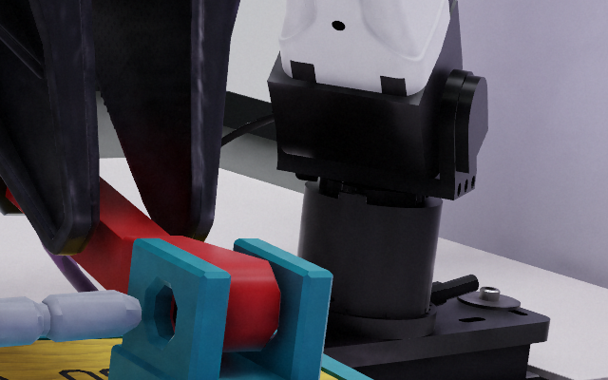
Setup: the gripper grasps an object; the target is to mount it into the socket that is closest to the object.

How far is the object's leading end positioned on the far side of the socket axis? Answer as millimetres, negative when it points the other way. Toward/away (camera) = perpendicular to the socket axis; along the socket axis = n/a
2.9
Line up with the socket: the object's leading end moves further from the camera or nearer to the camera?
nearer
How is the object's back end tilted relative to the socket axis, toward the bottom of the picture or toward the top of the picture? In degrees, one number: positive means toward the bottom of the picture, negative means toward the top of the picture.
3.3
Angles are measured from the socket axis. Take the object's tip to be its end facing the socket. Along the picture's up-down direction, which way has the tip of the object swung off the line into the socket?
Upward
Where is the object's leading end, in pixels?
(136, 311)
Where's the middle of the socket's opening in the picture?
(160, 313)
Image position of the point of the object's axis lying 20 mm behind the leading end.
(35, 319)
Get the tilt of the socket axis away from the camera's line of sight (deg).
62.5°
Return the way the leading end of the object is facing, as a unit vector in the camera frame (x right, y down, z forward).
[0.85, -0.05, 0.53]
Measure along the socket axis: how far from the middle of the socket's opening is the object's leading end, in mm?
3.5 mm
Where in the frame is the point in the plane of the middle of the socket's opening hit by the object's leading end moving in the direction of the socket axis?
(153, 311)
